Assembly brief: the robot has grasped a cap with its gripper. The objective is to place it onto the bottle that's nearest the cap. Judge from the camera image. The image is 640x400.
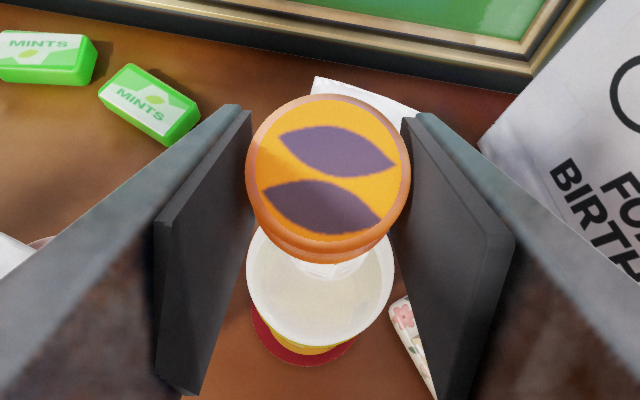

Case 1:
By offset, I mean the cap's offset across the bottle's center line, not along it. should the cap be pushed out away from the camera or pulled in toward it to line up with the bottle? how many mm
pushed out away from the camera, 2.5 mm
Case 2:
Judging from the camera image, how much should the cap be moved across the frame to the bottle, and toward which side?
3.9 mm toward the right
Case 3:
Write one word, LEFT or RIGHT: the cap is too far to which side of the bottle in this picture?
LEFT
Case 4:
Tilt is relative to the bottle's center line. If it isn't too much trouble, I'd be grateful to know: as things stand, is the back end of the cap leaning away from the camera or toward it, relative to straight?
Toward
